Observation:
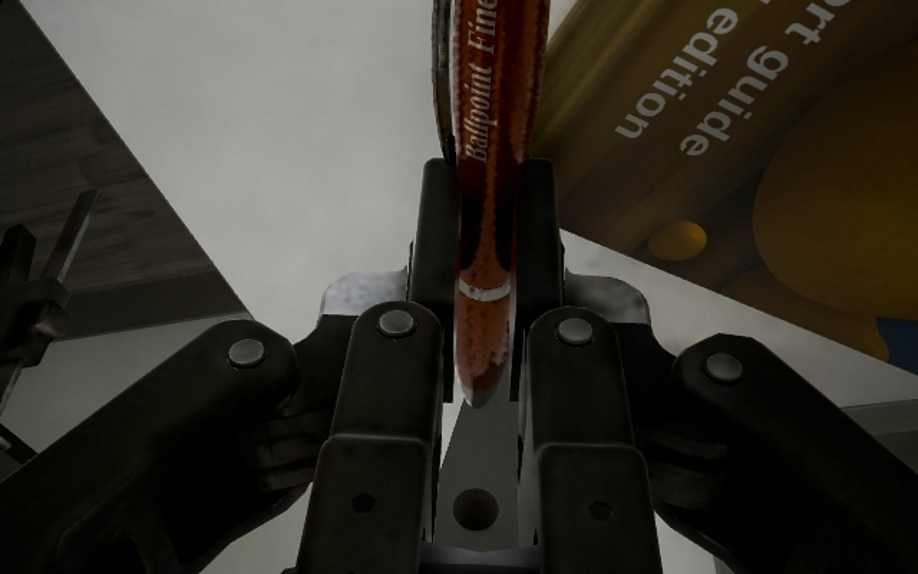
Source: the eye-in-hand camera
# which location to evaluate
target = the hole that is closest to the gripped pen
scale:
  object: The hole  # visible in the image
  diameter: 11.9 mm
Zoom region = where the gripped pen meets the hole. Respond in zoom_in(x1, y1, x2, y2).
zoom_in(270, 230, 580, 540)
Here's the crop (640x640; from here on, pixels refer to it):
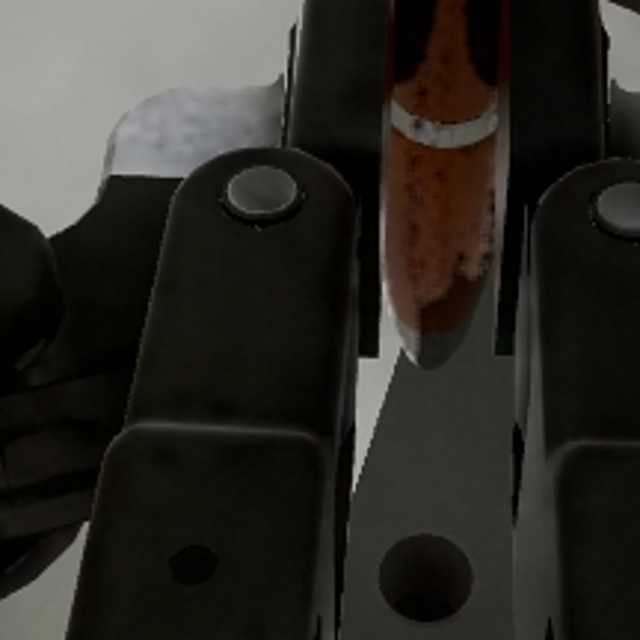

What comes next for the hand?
Tilt the gripped pen's rear end 6° away from the camera, pivoting on its leading end. Move the gripped pen 2 mm right and 10 mm toward the camera. Then guide it straight in.

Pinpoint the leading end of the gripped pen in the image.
[428, 356]

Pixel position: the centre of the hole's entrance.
[425, 577]

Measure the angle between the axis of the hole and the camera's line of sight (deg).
26°

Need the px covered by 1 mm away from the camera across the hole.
7.4

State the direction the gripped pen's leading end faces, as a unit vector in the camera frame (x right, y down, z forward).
[-0.02, 0.55, 0.83]

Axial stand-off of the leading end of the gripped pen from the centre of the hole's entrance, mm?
35 mm

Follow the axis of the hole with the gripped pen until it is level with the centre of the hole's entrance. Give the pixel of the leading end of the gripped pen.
[416, 506]
